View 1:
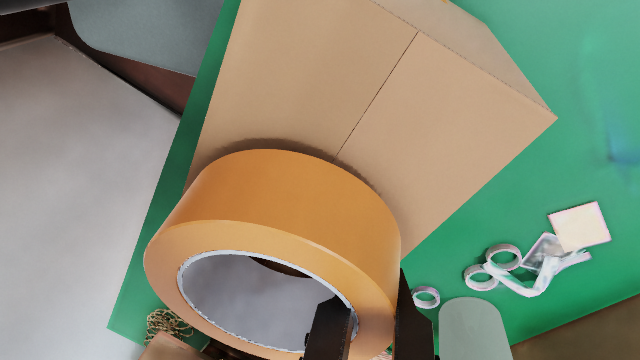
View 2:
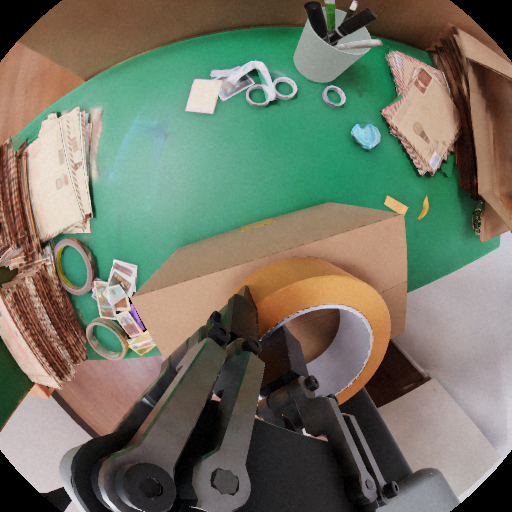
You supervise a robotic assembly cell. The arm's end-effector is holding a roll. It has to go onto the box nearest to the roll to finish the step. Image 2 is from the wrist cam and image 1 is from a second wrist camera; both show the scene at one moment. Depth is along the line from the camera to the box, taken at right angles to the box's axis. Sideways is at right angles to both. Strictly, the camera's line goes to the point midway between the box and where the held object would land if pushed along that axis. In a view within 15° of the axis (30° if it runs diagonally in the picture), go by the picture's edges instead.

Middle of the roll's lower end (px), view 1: [291, 235]
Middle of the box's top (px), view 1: [292, 222]
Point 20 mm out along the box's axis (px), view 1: [281, 249]
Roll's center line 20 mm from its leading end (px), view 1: [280, 267]
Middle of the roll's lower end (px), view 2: [294, 330]
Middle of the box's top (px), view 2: [292, 326]
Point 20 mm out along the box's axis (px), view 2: [298, 342]
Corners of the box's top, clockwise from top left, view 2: [129, 297], [404, 213], [404, 331], [194, 400]
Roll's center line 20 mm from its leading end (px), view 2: [303, 345]
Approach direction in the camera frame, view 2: [-0.08, -0.28, 0.96]
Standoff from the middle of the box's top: 8.4 mm
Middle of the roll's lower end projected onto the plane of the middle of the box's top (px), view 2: [291, 324]
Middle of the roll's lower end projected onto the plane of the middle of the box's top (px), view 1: [296, 224]

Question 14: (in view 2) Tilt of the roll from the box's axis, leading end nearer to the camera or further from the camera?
Further

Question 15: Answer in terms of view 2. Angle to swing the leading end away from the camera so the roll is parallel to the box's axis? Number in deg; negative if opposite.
-2.2

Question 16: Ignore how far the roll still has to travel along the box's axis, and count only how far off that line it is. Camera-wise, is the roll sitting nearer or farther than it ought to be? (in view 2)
nearer

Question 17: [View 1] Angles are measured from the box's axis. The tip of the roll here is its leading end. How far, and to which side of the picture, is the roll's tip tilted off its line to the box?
2.0° to the left

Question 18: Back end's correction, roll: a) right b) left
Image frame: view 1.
b
